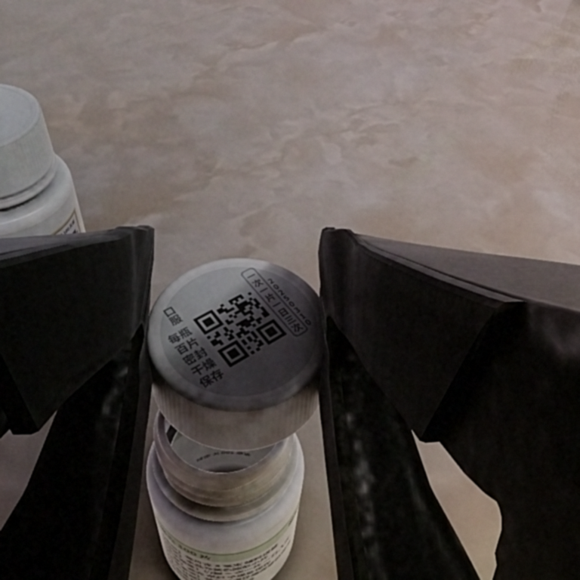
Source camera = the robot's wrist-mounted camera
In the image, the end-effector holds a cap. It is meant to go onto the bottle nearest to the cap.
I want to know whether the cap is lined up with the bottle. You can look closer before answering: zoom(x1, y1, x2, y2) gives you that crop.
zoom(110, 290, 400, 580)
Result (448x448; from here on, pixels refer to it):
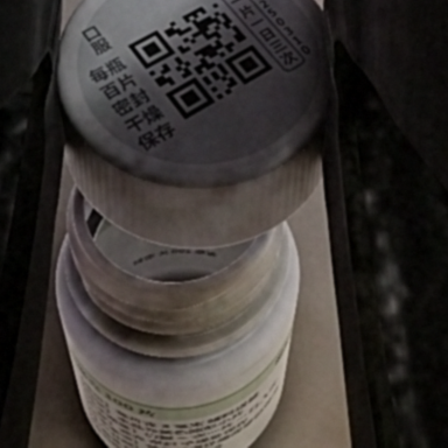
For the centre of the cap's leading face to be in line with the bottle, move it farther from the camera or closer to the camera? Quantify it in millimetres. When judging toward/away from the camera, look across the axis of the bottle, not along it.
0.1 mm closer
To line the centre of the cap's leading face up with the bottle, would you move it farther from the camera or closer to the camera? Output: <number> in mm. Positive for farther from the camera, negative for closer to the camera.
-0.1
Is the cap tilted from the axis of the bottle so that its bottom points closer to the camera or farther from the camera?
farther
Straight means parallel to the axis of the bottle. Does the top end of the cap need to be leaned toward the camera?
No
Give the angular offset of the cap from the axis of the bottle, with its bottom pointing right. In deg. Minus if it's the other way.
0
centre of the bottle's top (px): [176, 197]
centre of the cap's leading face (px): [199, 122]
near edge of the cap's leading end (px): [203, 250]
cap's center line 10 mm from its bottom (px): [200, 64]
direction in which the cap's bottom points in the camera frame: [-0.07, 0.62, 0.78]
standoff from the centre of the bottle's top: 13.5 mm
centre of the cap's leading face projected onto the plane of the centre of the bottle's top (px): [200, 195]
